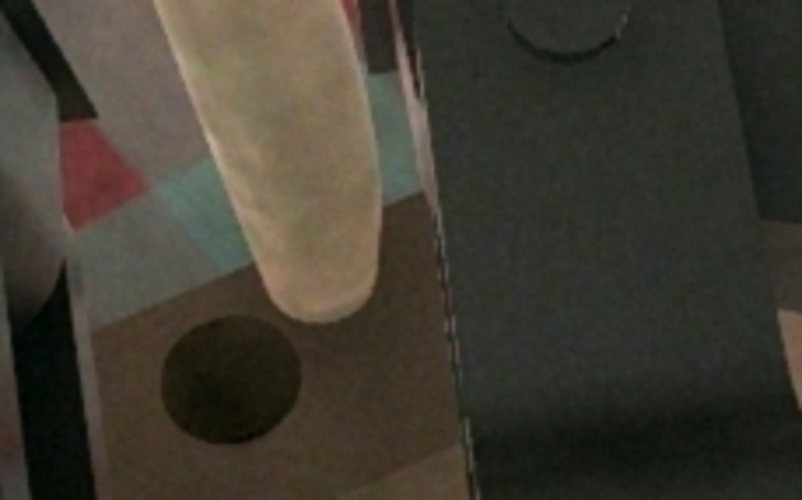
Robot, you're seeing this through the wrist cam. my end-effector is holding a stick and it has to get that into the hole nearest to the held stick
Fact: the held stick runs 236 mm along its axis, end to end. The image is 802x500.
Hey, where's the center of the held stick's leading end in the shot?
(321, 271)
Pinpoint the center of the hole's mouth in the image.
(230, 378)
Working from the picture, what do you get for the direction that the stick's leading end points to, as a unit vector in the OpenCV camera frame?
[0.06, 0.47, 0.88]
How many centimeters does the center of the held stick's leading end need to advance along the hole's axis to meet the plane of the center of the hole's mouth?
1.09 cm
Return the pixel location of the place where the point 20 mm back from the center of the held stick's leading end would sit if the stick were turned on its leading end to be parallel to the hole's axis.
(303, 179)
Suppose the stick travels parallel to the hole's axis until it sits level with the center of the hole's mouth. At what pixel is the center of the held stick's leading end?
(329, 315)
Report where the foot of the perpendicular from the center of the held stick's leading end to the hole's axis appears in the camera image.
(217, 337)
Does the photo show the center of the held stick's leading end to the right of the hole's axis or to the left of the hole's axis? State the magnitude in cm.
Right, 1.26 cm
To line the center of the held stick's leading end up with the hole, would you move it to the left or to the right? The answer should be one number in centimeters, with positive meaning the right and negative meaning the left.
-1.26
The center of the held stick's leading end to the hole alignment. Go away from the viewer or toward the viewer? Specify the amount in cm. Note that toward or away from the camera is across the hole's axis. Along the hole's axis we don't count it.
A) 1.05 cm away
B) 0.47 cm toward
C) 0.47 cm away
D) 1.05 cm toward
B
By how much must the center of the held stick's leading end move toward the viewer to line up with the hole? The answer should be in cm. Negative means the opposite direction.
0.47
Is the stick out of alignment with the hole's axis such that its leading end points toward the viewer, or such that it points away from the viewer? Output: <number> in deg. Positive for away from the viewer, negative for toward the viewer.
4.3
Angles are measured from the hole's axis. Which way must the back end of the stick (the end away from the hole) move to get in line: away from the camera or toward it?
Away from the camera
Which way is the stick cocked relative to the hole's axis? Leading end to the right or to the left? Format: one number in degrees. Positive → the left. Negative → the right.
-0.9
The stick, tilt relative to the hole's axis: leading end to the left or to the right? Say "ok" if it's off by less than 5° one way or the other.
ok
